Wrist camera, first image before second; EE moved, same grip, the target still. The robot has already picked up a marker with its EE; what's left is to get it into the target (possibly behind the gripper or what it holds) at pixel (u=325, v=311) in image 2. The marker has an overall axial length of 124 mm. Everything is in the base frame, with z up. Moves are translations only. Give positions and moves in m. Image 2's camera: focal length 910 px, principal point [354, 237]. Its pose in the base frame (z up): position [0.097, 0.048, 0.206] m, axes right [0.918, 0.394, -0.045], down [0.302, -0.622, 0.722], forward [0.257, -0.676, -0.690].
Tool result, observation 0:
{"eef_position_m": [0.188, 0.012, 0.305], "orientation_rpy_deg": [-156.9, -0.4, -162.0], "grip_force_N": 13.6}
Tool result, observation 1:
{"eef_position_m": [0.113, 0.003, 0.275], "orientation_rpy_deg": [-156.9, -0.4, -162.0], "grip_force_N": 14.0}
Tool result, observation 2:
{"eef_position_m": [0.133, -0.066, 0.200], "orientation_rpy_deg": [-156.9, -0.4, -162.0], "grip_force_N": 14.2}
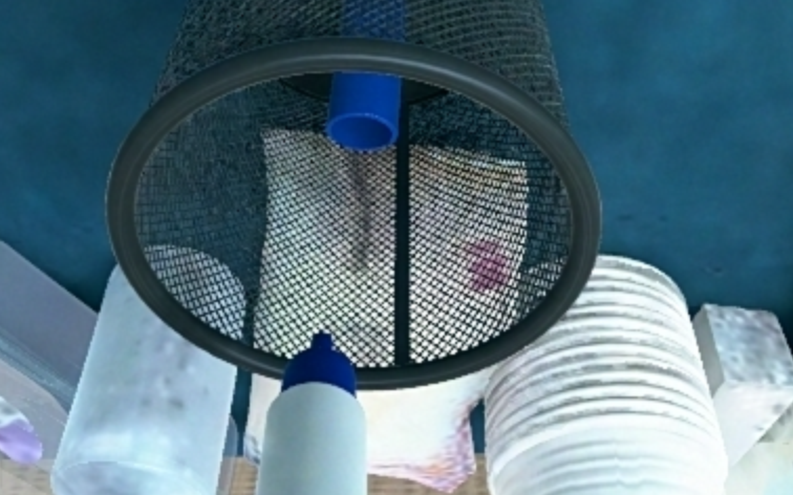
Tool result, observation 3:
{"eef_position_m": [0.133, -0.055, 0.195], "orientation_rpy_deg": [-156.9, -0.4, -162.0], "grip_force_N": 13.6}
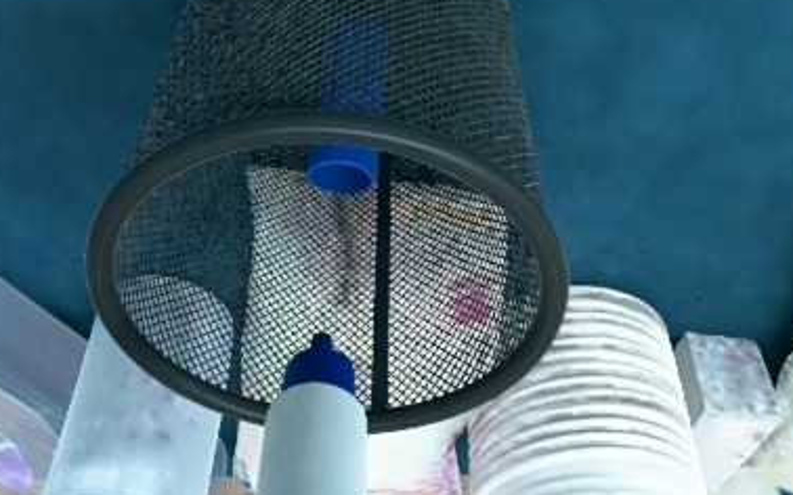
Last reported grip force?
13.6 N
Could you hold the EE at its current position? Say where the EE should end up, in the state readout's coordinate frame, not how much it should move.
[0.133, -0.055, 0.195]
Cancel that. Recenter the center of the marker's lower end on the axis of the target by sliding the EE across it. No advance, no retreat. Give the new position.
[0.132, -0.051, 0.195]
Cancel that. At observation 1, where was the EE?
[0.113, 0.003, 0.275]
